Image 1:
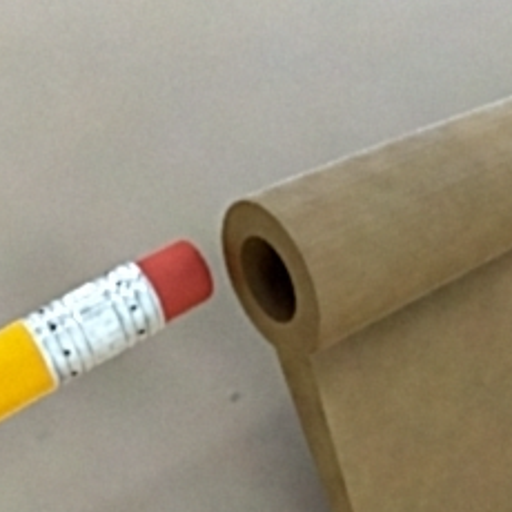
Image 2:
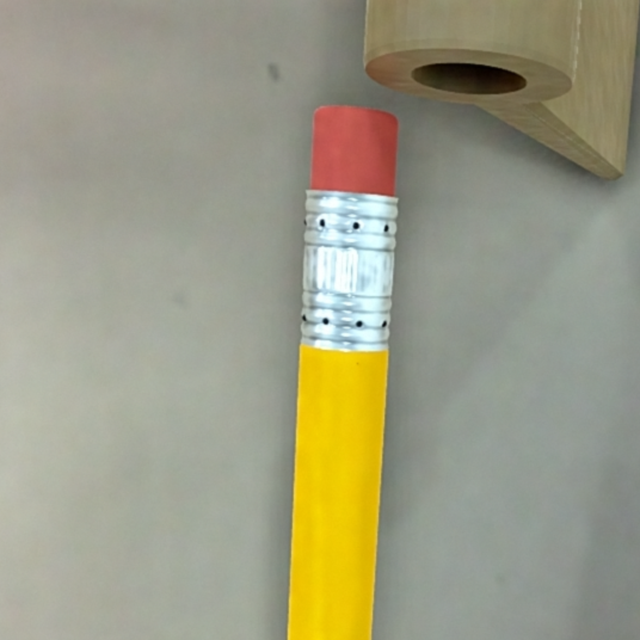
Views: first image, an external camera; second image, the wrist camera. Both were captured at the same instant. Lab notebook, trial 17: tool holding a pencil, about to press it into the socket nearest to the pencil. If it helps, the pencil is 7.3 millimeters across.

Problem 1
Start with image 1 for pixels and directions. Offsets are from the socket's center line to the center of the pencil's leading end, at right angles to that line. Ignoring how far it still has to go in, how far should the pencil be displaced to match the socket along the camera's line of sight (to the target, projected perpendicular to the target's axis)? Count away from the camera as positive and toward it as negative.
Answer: -8 mm
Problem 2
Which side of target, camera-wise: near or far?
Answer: Far.
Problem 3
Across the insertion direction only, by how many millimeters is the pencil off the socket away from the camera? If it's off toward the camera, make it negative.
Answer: +8 mm
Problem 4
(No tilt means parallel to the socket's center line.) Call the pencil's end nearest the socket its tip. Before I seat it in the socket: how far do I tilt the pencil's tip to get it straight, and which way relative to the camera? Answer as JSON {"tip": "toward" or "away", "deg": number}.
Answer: {"tip": "away", "deg": 4}
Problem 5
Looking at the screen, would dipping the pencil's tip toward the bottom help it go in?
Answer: Yes
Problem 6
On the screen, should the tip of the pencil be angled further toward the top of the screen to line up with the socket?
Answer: No
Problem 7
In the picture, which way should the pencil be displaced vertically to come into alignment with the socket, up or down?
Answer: Down
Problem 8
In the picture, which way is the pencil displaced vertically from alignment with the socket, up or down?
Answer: Up
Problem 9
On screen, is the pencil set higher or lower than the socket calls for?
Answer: higher
